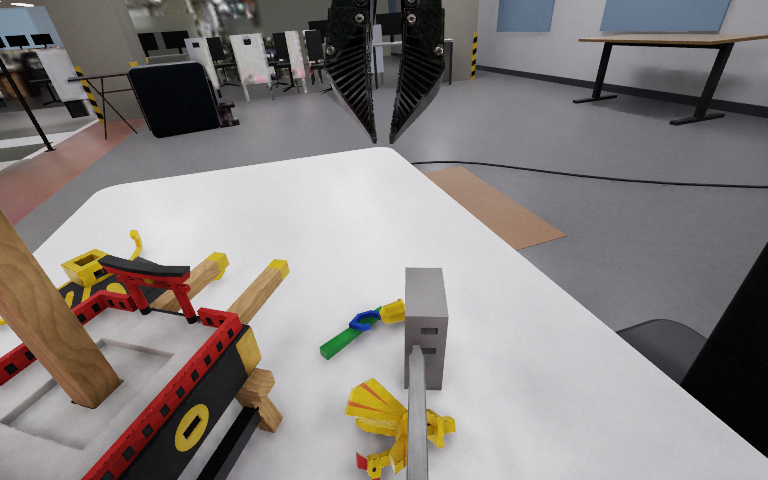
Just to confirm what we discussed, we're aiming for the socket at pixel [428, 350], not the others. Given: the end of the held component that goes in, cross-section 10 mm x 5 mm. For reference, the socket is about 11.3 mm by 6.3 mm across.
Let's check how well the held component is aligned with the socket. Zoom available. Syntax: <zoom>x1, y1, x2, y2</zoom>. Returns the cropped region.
<zoom>360, 320, 460, 420</zoom>
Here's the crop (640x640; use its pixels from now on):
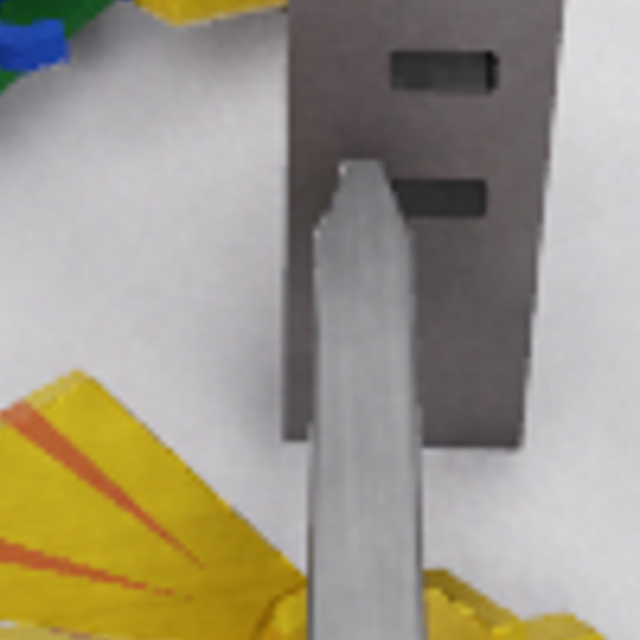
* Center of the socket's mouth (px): x=435, y=198
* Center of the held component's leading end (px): x=363, y=173
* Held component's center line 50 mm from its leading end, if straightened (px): x=375, y=619

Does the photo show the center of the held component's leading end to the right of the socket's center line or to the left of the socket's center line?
Left

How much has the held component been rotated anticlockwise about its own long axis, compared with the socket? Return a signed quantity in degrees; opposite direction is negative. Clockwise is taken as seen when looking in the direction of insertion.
2
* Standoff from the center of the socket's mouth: 1.1 mm

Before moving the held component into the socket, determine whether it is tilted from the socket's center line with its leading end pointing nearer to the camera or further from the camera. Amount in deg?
Further, 9°

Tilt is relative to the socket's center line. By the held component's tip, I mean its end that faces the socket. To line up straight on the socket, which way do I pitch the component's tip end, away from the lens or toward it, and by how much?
Toward the lens, 9°

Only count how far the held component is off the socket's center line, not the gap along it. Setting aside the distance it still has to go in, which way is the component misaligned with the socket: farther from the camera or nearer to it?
Nearer
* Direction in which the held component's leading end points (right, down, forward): [0.08, -0.38, 0.92]
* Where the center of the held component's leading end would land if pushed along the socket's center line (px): x=363, y=165
